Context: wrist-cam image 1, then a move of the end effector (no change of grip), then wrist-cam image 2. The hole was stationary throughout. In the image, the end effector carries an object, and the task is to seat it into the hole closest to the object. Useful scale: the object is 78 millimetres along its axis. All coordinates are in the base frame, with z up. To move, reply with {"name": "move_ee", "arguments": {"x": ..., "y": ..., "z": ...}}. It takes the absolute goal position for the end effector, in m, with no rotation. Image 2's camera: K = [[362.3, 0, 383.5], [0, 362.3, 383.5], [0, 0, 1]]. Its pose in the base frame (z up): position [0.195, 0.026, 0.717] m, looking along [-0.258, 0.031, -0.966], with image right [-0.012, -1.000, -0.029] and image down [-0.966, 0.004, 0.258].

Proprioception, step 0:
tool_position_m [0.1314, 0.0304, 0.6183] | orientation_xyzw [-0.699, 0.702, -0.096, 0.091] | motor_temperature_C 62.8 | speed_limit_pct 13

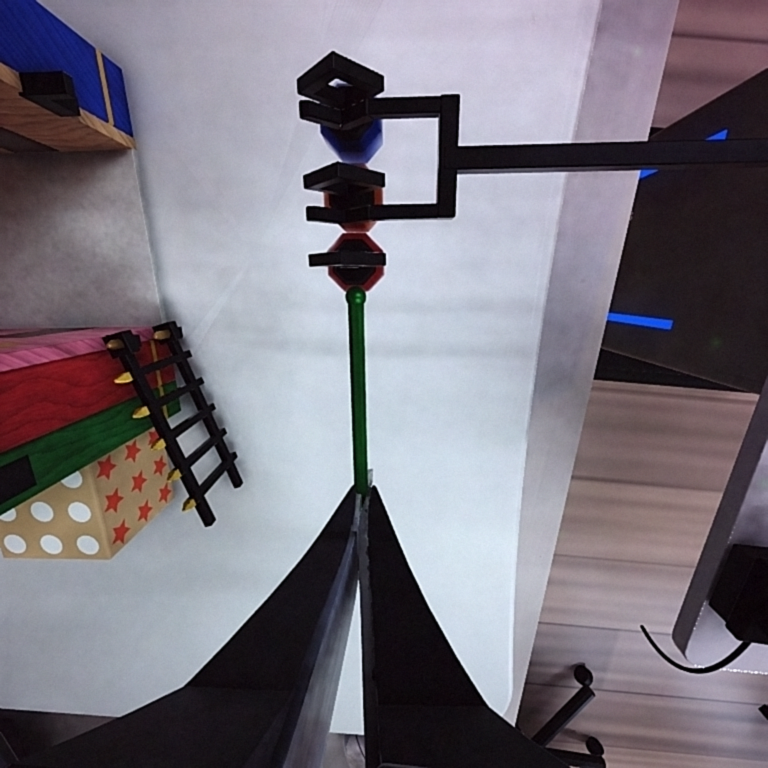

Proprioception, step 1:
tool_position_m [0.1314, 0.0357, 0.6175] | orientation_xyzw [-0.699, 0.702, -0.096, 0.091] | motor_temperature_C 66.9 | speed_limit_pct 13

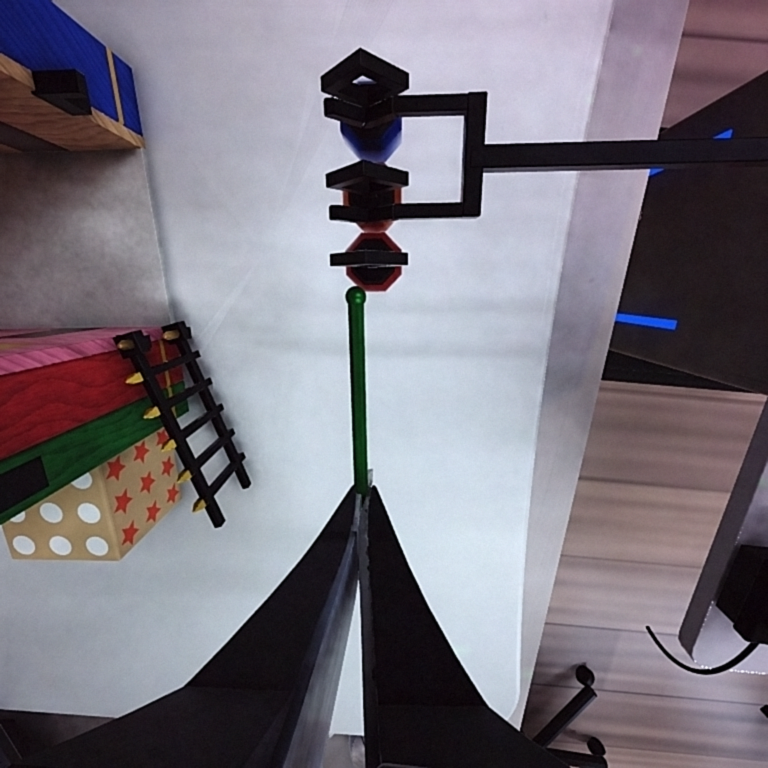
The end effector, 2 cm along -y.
{"name": "move_ee", "arguments": {"x": 0.1314, "y": 0.0157, "z": 0.6175}}

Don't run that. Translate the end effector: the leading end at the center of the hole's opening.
{"name": "move_ee", "arguments": {"x": 0.1533, "y": 0.0321, "z": 0.6196}}

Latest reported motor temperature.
66.9 C

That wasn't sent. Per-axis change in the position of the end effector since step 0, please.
[0.0000, 0.0053, -0.0008]
